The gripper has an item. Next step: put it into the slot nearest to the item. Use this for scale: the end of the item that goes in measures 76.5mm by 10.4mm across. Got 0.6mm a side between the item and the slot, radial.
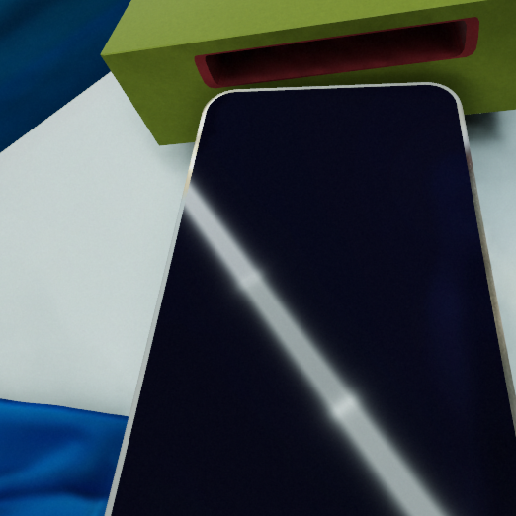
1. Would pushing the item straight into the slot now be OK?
Not yet. Swing the item's tail end 5° toward the camera, pivoting on its leading end. Roll it 6° counterclockwise, as seen from its tail end. Move the item 0.0099 m toward the camera. Then push it straight in.

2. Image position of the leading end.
(329, 95)

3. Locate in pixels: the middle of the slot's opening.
(331, 56)

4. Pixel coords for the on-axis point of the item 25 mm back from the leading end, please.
(327, 159)

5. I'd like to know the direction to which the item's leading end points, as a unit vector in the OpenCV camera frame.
[0.05, -0.85, 0.52]

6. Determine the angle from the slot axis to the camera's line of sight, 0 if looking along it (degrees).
34

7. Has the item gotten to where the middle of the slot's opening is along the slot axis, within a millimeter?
no

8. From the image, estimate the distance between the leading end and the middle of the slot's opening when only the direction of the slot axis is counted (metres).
0.0060

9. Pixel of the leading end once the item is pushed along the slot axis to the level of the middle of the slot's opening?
(330, 83)

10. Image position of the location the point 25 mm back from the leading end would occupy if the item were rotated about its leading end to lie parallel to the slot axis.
(327, 154)
